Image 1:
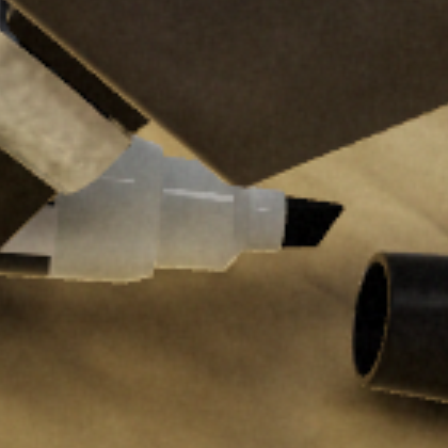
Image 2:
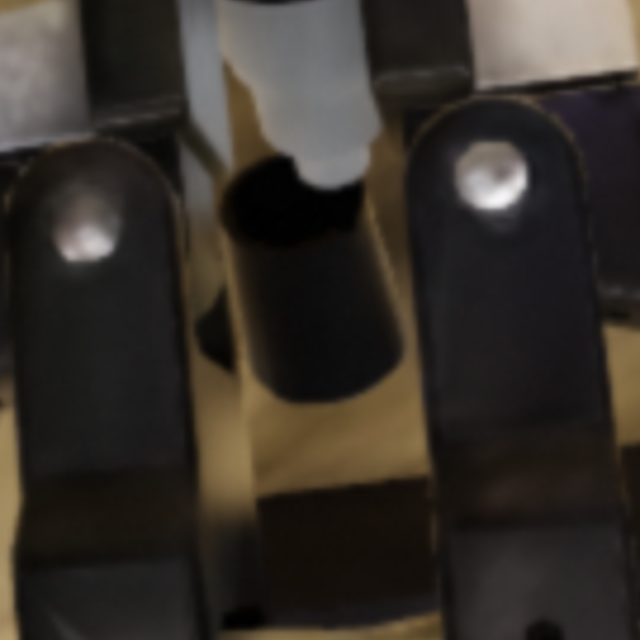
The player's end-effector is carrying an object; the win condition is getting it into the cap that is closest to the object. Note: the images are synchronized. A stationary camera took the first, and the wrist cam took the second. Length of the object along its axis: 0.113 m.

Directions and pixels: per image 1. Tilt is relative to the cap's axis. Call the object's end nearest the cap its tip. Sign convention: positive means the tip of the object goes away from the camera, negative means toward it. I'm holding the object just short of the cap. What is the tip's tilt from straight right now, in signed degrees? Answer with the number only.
-2

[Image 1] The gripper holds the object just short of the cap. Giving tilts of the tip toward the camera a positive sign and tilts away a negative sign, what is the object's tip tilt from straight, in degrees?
+2°

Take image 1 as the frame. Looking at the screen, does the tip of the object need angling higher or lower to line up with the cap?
Lower

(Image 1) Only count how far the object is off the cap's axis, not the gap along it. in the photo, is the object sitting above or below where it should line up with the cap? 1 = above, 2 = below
1

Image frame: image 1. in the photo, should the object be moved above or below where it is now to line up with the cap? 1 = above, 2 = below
2

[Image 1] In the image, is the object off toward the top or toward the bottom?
Top
